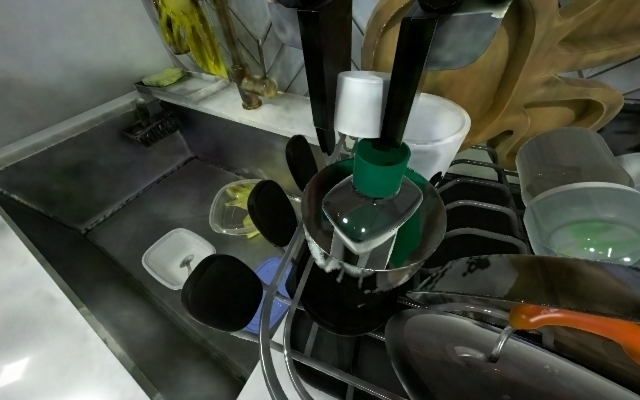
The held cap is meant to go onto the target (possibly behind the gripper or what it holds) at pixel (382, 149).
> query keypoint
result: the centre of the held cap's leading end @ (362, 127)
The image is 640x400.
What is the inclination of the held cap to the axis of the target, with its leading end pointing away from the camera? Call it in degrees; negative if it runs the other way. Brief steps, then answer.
Leading end at (362, 127)
10 mm back along its center line: (367, 100)
If it were straight, that would be at (365, 102)
The difference has a component of 2.8 px further from the camera
At about 1.28 px/mm, that's 2.8 / 1.28 = 2.2 mm
Its tail end leans asin(2.2 / 10) = 13° that way, so its leading end points nearer to the camera
Final answer: -13

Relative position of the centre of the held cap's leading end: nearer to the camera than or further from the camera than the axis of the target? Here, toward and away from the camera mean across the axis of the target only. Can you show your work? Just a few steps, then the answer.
Leading end at (362, 127), target at (382, 149)
Gap along the axis ≈ 2.7 mm
Pushed straight on, it lands at (361, 133)
Its miss has a component of 14.5 px further from the camera
Scale that way ≈ 1.49 px/mm
Offset = 14.5 / 1.49 = 9.7 mm
Final answer: further

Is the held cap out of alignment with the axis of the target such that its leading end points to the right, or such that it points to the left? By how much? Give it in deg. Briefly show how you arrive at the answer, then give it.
Leading end at (362, 127)
10 mm back along its center line: (367, 100)
If it were straight, that would be at (365, 102)
The difference has a component of 1.0 px to the right
At about 2.76 px/mm, that's 1.0 / 2.76 = 0.4 mm
Its tail end leans asin(0.4 / 10) = 2° that way, so its leading end points to the left
Final answer: left, 2°

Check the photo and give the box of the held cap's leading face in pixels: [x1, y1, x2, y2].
[333, 118, 392, 138]

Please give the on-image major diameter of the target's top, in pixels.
56 px

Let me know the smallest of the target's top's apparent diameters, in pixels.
33 px

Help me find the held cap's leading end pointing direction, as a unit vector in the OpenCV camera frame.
[-0.04, 0.78, 0.62]

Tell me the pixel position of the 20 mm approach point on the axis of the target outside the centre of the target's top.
(394, 94)

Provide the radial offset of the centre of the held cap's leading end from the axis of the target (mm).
13.1 mm
